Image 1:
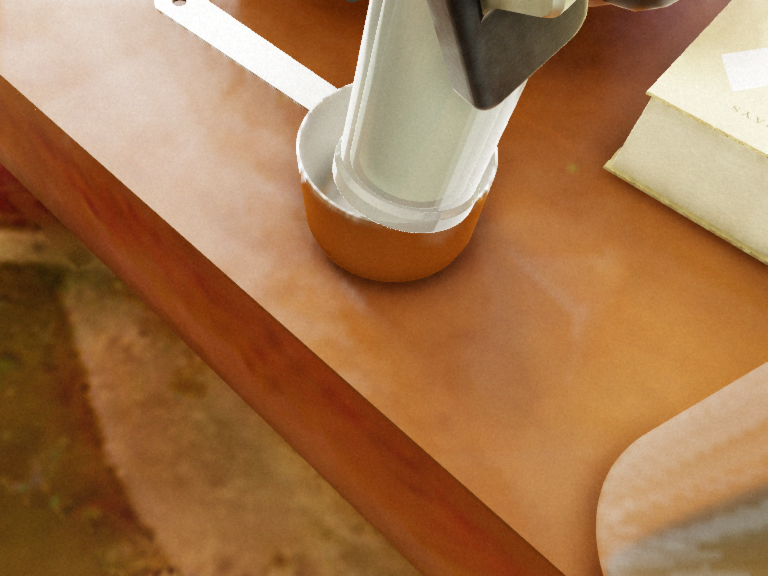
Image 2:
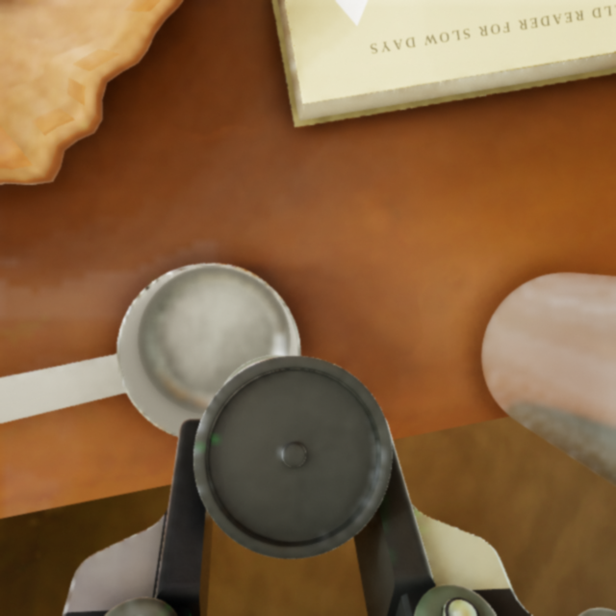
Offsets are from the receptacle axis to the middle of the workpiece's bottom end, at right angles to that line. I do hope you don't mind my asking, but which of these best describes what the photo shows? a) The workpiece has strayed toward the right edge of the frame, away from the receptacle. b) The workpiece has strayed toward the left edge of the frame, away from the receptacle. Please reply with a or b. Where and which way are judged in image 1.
a

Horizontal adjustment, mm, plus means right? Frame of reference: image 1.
-3 mm

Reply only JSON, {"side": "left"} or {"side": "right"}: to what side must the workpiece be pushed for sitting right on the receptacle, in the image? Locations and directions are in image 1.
{"side": "left"}

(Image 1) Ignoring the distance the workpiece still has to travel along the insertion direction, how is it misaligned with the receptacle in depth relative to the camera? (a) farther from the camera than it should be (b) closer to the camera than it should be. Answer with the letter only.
b

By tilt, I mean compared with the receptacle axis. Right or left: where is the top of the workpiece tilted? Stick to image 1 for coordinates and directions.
right

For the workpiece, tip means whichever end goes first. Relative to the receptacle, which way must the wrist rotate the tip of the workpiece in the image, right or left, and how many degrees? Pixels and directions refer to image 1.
Right, 8.5 degrees

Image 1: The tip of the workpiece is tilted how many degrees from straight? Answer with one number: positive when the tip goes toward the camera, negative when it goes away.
+7.9°

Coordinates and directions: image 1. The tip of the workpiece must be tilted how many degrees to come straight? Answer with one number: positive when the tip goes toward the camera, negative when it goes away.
-7.9°
